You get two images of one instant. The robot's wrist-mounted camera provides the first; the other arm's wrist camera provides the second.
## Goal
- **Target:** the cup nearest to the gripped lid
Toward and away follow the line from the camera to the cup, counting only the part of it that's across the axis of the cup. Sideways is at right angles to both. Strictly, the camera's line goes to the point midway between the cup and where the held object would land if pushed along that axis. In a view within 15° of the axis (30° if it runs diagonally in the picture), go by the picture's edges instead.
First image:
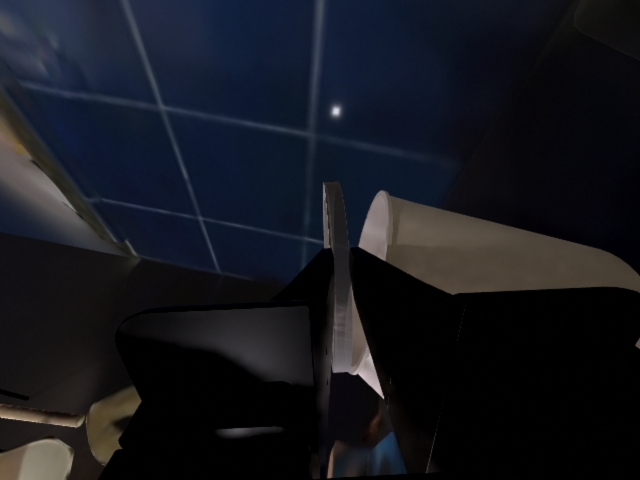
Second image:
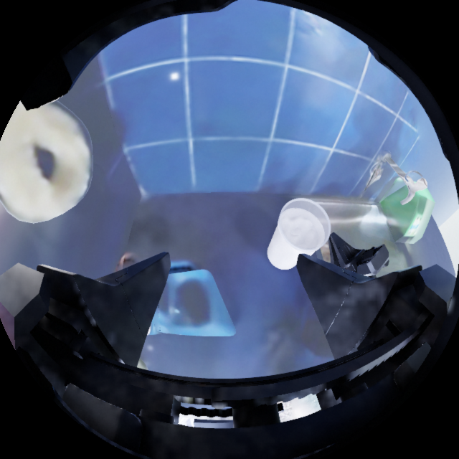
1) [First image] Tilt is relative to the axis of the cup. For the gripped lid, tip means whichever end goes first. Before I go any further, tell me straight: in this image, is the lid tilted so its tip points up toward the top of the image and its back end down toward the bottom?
Yes
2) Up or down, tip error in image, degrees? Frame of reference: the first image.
Up 13.7°
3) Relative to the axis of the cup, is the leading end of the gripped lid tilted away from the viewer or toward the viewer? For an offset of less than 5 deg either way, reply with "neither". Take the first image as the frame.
neither
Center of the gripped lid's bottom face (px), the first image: (340, 272)
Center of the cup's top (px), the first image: (362, 277)
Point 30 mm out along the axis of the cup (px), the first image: (316, 268)
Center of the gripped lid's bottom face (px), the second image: (305, 224)
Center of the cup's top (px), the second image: (302, 228)
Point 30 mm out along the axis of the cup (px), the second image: (308, 220)
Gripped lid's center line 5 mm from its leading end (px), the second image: (305, 223)
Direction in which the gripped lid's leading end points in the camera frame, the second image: [0.07, 0.35, 0.93]
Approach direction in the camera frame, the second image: [-0.06, 0.53, 0.84]
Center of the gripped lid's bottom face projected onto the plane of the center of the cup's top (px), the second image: (302, 228)
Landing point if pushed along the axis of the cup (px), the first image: (362, 276)
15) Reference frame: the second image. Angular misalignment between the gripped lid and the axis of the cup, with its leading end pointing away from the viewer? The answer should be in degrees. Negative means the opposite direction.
+13.4
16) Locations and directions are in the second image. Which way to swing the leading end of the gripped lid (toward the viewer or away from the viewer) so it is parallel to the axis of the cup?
Toward
